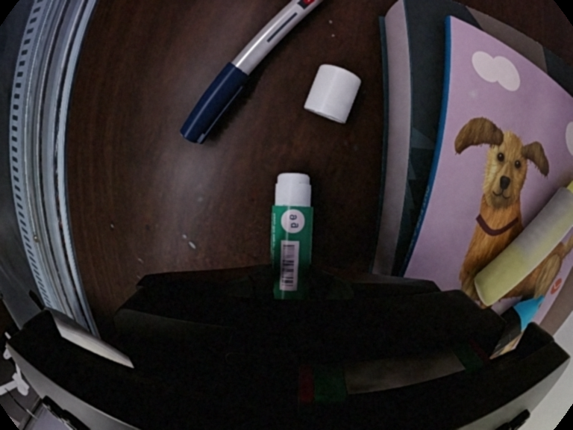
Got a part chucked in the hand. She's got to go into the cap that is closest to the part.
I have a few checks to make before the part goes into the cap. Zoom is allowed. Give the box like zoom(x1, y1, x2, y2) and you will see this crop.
zoom(140, 10, 420, 290)
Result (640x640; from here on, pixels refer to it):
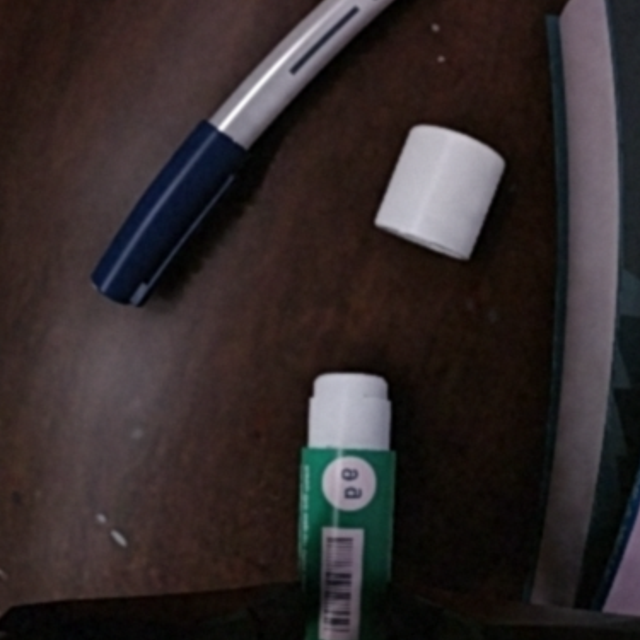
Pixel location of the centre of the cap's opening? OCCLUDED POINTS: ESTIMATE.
(421, 242)
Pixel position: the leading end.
(351, 378)
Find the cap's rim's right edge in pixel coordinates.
(461, 258)
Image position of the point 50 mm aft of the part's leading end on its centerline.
(342, 618)
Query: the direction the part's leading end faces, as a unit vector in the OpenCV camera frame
[0.04, -1.00, -0.03]
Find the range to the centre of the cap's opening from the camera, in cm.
10.8 cm
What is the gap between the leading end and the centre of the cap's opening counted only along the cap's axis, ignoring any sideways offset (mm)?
31.0 mm
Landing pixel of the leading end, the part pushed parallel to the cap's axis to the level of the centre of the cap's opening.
(405, 236)
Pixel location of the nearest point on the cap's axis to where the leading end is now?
(365, 384)
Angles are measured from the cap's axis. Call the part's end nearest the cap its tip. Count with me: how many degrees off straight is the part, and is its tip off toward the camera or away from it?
21 degrees, away from the camera.
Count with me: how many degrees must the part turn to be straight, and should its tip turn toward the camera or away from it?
21 degrees, toward the camera.
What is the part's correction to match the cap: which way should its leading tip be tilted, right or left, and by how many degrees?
Right, 19 degrees
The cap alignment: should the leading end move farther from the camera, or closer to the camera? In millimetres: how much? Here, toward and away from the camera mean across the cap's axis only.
Unclear from this view: somewhere between 10.0 mm closer and 15.0 mm farther. I'd look again from closer, or from another side.
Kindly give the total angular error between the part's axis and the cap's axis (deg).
28°
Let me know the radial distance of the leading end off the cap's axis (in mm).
3.2 mm
